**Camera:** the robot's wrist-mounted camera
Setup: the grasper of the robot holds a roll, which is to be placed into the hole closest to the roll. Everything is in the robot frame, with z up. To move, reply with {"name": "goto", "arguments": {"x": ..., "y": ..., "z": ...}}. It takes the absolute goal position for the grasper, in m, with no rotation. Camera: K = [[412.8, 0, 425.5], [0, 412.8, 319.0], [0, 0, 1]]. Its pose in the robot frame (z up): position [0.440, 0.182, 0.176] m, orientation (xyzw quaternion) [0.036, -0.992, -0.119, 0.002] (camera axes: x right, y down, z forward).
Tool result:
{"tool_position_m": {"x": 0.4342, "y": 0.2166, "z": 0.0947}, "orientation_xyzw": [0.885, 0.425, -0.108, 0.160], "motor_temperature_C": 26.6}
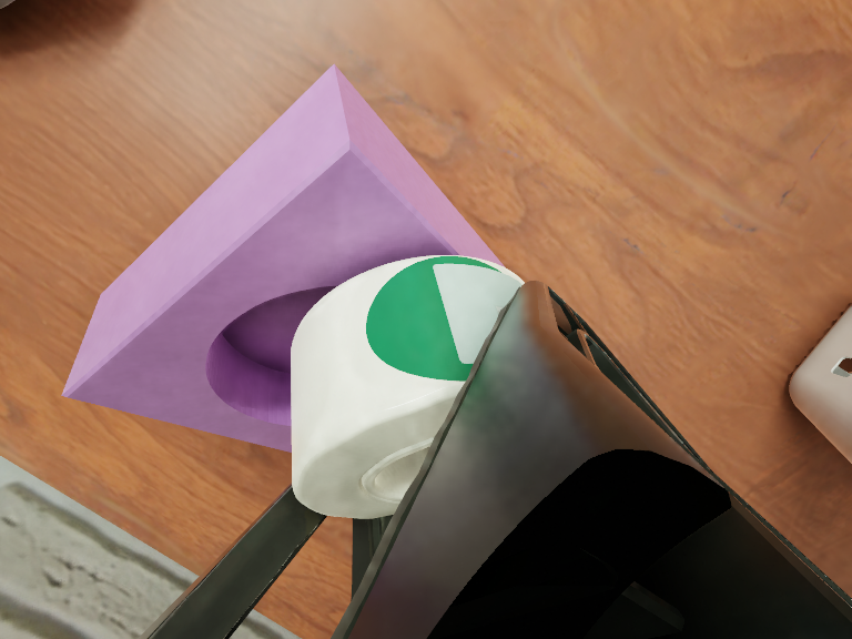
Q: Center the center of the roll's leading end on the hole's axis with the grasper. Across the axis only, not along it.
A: {"name": "goto", "arguments": {"x": 0.4520, "y": 0.2271, "z": 0.0930}}
